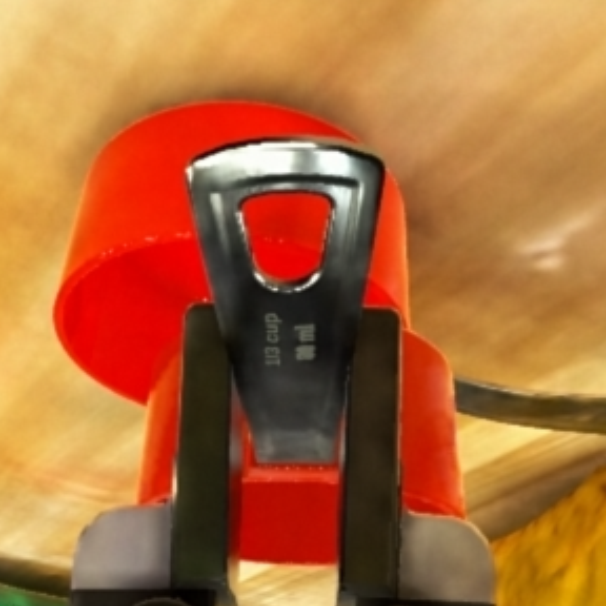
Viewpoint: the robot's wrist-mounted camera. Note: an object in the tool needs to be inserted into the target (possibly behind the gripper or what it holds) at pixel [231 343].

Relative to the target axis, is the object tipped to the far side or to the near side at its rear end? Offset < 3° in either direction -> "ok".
far side
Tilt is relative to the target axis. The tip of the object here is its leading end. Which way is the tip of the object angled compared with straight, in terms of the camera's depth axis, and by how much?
Toward the camera, 7°
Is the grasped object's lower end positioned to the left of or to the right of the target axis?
right
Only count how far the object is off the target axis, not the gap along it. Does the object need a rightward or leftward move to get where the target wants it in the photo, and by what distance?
Leftward, 14.7 mm
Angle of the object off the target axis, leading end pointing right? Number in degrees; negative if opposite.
-2
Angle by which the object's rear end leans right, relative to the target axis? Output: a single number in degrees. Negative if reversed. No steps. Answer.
2
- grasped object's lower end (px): (301, 372)
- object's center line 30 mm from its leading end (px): (297, 516)
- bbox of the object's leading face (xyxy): [155, 304, 449, 424]
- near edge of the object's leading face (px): (313, 304)
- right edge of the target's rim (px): (399, 356)
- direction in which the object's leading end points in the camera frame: [0.03, -0.91, 0.41]
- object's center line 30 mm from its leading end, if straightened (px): (294, 510)
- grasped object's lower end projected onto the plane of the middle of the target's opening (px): (302, 348)
